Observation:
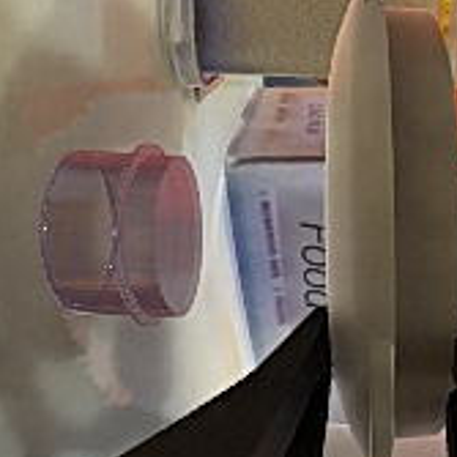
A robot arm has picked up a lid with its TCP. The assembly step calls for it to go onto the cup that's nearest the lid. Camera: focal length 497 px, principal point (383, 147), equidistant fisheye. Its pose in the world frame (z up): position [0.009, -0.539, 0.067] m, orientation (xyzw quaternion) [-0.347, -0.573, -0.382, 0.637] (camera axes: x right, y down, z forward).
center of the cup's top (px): (182, 236)
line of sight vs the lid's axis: 87°
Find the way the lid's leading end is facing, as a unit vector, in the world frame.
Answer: [-0.02, 0.05, -1.00]
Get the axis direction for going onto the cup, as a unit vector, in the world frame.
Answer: [0.00, 0.00, -1.00]
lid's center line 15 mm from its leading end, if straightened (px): (386, 223)
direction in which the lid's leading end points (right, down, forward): [-1.00, 0.01, -0.05]
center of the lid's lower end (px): (336, 223)
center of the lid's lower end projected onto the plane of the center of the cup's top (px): (208, 223)
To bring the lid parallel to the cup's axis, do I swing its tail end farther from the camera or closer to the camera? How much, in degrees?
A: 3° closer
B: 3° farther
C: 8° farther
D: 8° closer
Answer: B
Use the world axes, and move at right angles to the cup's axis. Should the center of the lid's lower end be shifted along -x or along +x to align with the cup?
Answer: +x
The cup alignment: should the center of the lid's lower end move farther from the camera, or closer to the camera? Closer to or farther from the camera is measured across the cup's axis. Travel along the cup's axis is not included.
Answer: closer
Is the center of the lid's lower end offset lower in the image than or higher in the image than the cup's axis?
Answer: higher
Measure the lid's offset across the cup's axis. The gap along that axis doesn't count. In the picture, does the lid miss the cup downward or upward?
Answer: It misses upward in the picture.
